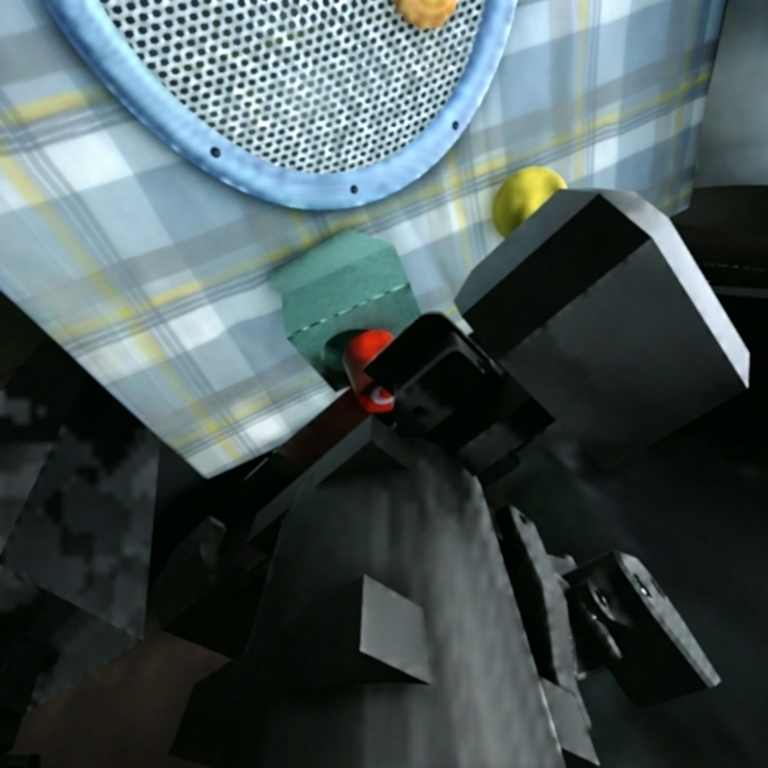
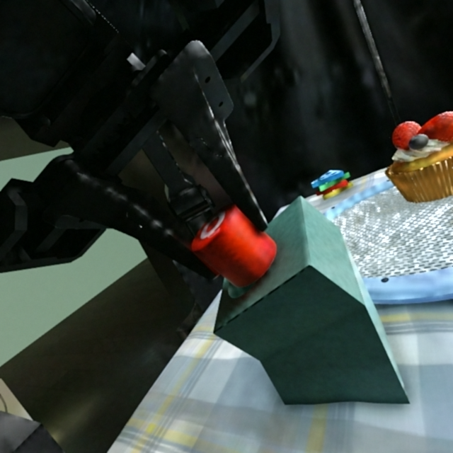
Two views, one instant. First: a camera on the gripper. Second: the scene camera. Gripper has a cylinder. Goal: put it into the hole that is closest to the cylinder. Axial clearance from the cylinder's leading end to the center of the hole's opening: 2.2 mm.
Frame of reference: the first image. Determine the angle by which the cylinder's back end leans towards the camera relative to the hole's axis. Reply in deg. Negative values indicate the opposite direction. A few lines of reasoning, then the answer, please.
Leading end at (369, 352)
10 mm back along its center line: (376, 365)
If it were straight, that would be at (373, 366)
The difference has a component of 0.5 px closer to the camera
At about 1.25 px/mm, that's 0.5 / 1.25 = 0.4 mm
Its back end leans asin(0.4 / 10) = 2° that way, so its leading end points farther from the camera
=> +2

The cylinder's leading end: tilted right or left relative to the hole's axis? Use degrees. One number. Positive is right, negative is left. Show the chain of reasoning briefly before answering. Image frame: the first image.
Leading end at (369, 352)
10 mm back along its center line: (376, 365)
If it were straight, that would be at (373, 366)
The difference has a component of 2.6 px right
At about 1.99 px/mm, that's 2.6 / 1.99 = 1.3 mm
Its back end leans asin(1.3 / 10) = 7° that way, so its leading end points left
=> -7
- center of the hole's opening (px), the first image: (353, 351)
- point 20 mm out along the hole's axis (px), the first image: (360, 381)
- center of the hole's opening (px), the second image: (247, 269)
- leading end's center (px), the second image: (253, 263)
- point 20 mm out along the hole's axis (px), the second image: (217, 249)
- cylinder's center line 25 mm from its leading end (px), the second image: (218, 231)
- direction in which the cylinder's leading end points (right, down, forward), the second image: [0.70, 0.65, 0.31]
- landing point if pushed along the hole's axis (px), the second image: (257, 265)
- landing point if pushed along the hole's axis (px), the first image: (368, 349)
